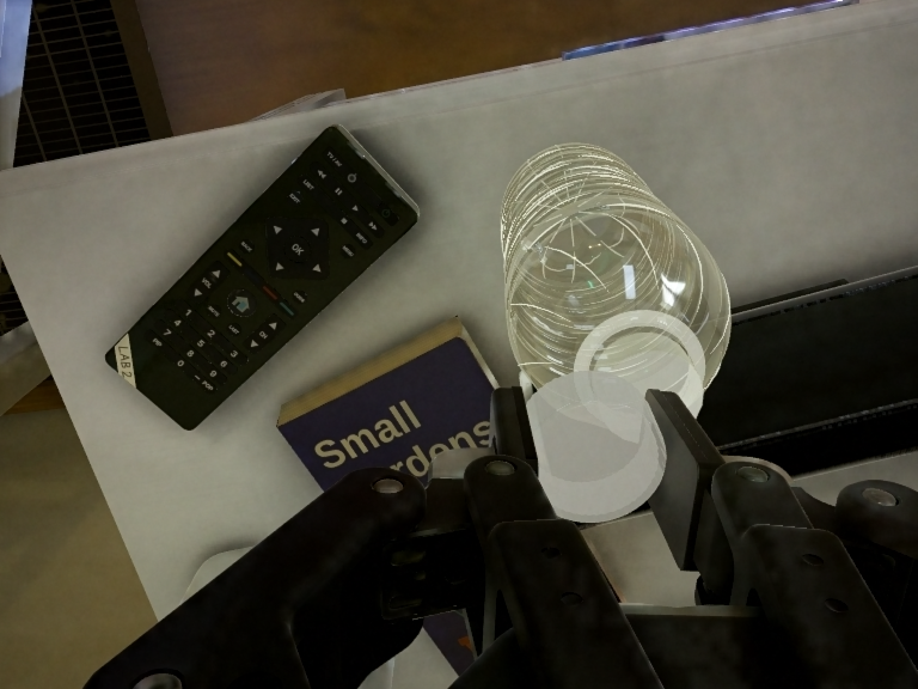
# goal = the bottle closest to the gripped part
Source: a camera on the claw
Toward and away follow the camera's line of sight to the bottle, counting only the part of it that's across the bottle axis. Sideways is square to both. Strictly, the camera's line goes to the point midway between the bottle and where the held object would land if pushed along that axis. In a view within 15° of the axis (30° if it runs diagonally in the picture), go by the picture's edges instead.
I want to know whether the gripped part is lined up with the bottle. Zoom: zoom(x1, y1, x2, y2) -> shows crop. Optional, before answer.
zoom(380, 190, 810, 620)
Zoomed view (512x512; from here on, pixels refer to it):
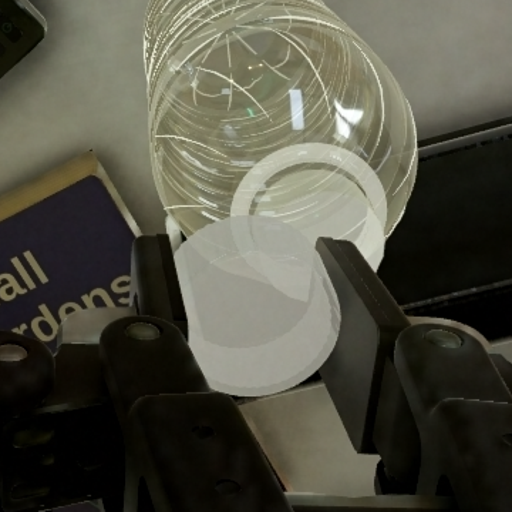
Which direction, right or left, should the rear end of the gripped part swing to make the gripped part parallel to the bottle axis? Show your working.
Leading end at (243, 287)
10 mm back along its center line: (252, 317)
If it were straight, that would be at (250, 316)
The difference has a component of 1.7 px right
At about 5.93 px/mm, that's 1.7 / 5.93 = 0.3 mm
Its rear end leans asin(0.3 / 10) = 2° that way, so its leading end points left
Final answer: left
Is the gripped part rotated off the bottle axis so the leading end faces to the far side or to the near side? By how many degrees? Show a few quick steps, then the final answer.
Leading end at (243, 287)
10 mm back along its center line: (252, 317)
If it were straight, that would be at (250, 316)
The difference has a component of 1.0 px to the far side
At about 5.12 px/mm, that's 1.0 / 5.12 = 0.2 mm
Its rear end leans asin(0.2 / 10) = 1° that way, so its leading end points to the near side
Final answer: near side, 1°
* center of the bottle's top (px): (321, 248)
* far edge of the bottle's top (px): (337, 300)
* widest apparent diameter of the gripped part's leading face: 164 px
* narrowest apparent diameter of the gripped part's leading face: 140 px
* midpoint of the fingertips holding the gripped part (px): (235, 286)
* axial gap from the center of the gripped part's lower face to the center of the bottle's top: 13.6 mm
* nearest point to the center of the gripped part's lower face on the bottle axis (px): (336, 283)
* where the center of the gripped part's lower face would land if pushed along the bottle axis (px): (235, 253)
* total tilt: 2°
